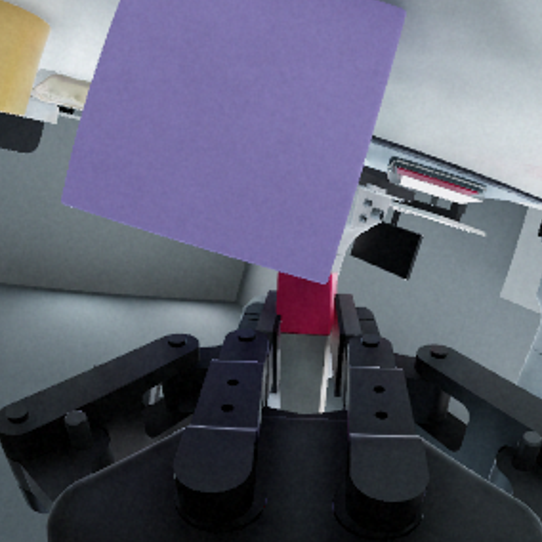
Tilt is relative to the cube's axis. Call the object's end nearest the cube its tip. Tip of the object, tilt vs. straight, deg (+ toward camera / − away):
-12°

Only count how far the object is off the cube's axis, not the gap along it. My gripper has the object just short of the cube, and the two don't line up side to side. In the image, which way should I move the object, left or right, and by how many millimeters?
Left, 34.4 mm

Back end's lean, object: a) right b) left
a

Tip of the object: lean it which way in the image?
Right

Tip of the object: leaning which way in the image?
Left

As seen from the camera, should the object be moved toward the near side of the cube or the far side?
near

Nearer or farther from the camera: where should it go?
nearer
